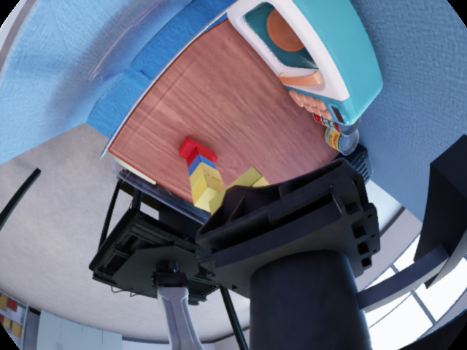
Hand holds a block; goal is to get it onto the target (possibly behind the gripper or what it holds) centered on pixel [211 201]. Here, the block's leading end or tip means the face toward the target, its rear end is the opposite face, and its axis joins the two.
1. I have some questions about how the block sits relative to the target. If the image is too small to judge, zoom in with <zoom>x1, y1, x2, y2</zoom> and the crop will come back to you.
<zoom>150, 120, 290, 260</zoom>
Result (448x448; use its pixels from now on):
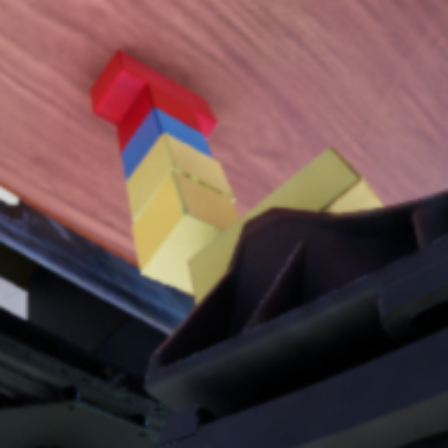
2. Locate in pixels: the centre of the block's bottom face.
(283, 232)
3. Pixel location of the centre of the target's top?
(196, 259)
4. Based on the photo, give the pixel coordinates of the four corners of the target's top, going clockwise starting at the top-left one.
(185, 213), (253, 243), (206, 300), (138, 276)
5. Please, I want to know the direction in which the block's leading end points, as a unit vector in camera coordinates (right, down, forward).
[-0.22, -0.37, 0.90]
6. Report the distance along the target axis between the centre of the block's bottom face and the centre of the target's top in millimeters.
11 mm
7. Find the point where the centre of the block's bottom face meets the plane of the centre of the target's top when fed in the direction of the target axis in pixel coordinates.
(273, 213)
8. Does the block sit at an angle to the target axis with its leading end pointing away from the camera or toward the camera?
away
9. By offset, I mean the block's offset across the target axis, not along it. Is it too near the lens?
Yes
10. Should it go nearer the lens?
No
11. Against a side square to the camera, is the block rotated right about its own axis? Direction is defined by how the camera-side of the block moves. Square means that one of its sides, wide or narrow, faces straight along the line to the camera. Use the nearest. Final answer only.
no
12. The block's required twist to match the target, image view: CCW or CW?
CCW
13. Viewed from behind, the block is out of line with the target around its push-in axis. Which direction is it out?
Clockwise
